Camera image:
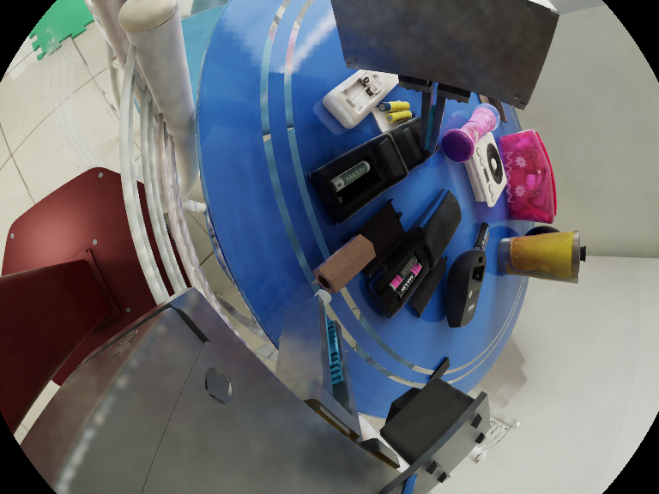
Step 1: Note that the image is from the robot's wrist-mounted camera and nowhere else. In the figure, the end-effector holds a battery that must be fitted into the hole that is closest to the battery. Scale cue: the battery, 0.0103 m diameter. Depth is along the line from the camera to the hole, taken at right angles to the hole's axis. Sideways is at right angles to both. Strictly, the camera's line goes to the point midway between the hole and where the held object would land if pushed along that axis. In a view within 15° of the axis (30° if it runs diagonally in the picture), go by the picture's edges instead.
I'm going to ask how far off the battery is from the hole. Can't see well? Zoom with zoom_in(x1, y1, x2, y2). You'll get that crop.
zoom_in(290, 230, 390, 330)
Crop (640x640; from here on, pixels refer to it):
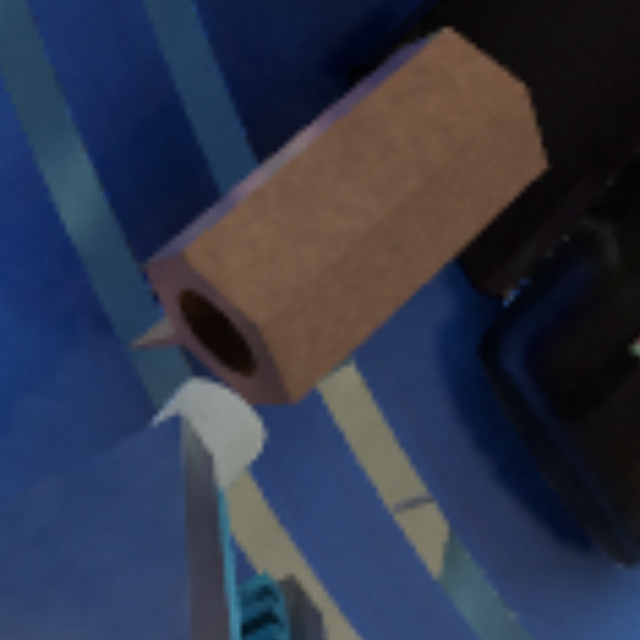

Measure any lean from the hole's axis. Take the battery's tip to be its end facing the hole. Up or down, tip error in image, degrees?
Up 8°

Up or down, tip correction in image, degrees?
Down 8°

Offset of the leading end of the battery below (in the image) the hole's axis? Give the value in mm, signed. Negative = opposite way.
+6.7

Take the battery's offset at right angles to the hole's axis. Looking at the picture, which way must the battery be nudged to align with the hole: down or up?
Up

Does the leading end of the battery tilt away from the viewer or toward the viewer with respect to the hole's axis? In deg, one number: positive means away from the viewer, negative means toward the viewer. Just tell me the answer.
+13

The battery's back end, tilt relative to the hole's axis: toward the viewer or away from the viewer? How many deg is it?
13° toward

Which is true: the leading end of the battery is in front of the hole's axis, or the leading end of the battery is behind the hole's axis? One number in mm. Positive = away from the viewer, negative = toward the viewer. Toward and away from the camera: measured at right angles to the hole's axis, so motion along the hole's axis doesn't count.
-4.7

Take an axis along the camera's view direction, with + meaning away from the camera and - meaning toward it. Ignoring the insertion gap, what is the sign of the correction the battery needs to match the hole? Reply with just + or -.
+

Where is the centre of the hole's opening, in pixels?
(216, 333)

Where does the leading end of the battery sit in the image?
(229, 407)

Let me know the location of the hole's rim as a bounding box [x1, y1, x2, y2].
[177, 289, 256, 376]

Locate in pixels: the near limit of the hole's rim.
(230, 320)

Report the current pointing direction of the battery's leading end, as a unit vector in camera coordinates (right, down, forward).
[0.52, -0.58, 0.63]

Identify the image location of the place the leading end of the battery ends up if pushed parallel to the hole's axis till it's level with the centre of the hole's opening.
(270, 371)
